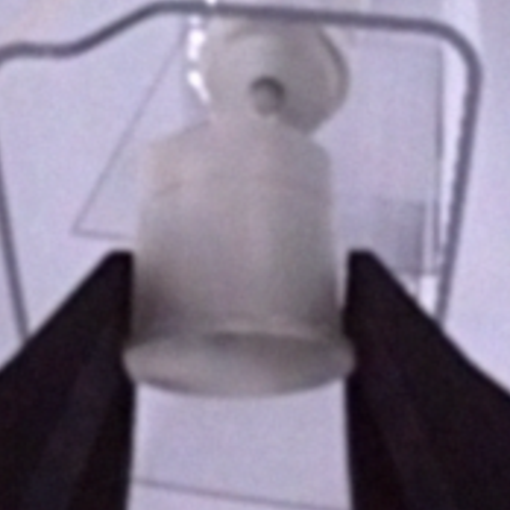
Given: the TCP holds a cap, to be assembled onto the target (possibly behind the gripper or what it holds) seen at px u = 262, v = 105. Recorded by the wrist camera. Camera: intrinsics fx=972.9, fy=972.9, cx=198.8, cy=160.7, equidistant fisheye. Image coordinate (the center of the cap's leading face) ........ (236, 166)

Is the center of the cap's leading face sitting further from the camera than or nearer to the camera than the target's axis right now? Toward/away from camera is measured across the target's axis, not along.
Nearer

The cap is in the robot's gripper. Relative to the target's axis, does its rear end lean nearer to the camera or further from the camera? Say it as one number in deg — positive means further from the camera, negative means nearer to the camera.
25

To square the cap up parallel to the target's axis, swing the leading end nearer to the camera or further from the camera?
Further
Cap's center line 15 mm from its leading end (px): (236, 278)
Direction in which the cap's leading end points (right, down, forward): [0.02, -0.87, 0.49]
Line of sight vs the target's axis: 31 deg
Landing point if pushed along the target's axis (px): (265, 86)
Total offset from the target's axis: 3.3 mm
